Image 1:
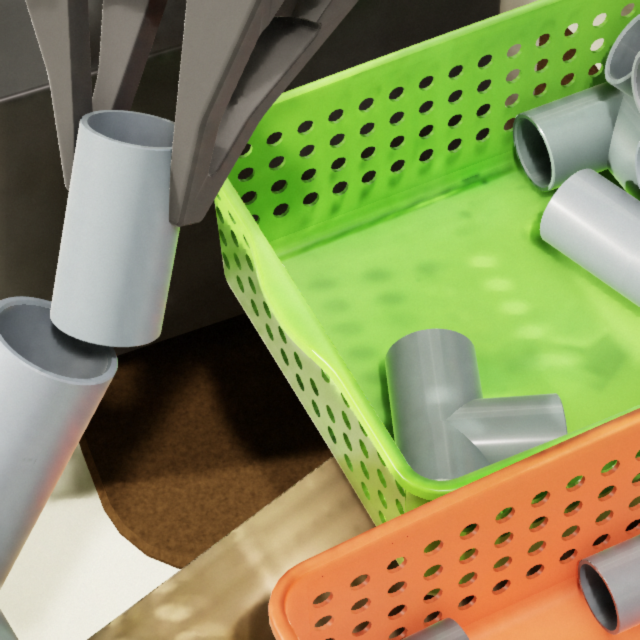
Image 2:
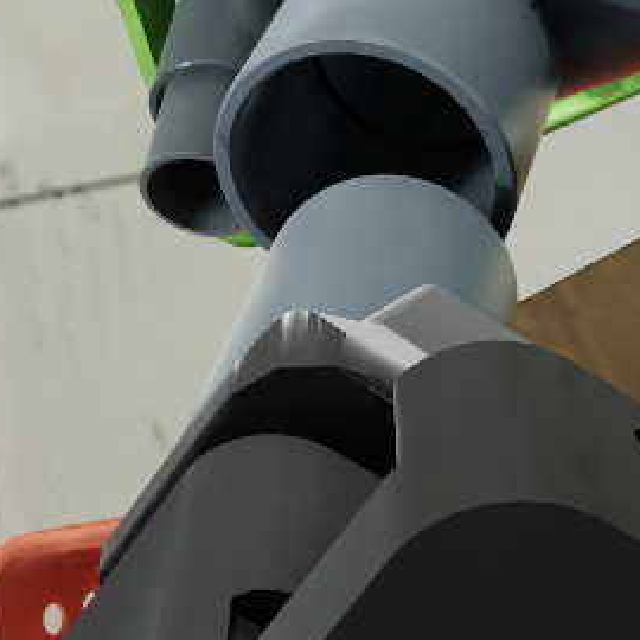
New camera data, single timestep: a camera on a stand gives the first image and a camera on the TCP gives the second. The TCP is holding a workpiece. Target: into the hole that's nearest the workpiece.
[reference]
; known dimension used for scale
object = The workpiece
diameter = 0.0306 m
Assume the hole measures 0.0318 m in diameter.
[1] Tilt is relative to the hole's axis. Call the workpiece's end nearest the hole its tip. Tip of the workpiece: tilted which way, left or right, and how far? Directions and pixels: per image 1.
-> 16° to the right
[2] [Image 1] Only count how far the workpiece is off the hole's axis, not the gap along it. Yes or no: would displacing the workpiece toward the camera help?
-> Yes
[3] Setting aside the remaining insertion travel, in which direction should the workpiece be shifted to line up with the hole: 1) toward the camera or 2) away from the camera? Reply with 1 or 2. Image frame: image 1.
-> 1
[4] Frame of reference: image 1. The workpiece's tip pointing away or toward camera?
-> toward
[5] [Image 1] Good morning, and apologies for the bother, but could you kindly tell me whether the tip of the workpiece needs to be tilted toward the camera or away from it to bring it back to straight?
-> Away
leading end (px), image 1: x=105, y=323
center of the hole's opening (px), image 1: x=54, y=338
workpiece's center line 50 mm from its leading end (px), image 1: x=134, y=151
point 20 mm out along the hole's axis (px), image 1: x=83, y=280
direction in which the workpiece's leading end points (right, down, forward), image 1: [-0.20, 0.91, 0.38]
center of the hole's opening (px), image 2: x=361, y=174
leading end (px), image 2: x=390, y=294
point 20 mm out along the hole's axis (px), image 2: x=314, y=271
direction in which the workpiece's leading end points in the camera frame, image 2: [0.15, -0.33, 0.93]
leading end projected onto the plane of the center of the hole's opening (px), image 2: x=404, y=260
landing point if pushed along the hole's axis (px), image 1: x=95, y=343
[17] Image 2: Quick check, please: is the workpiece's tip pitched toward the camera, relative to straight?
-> No
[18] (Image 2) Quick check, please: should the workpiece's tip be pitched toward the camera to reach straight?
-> Yes
